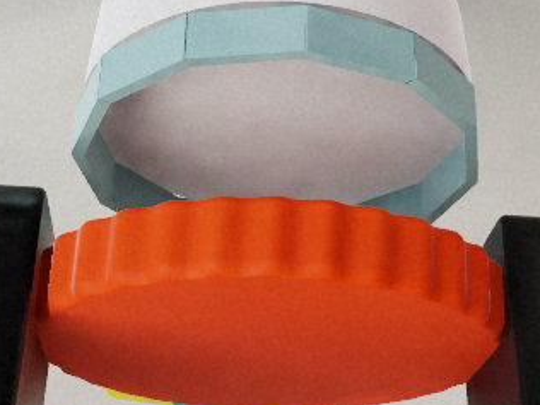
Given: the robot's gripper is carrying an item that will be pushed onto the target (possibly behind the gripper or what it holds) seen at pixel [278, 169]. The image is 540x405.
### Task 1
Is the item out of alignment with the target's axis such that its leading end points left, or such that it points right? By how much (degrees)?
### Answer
0°
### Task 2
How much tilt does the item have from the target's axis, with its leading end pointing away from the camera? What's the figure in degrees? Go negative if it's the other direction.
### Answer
-5
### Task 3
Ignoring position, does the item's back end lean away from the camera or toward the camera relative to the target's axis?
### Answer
Away
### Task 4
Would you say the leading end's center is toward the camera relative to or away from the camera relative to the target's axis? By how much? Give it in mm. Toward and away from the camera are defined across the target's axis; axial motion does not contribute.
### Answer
Away, 5.3 mm
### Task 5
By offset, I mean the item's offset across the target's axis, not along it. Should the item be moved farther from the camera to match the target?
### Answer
No
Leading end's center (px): (271, 286)
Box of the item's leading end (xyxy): [32, 192, 504, 353]
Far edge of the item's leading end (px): (270, 353)
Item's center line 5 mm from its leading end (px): (269, 330)
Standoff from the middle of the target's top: 12.1 mm
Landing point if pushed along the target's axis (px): (273, 191)
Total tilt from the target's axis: 5°
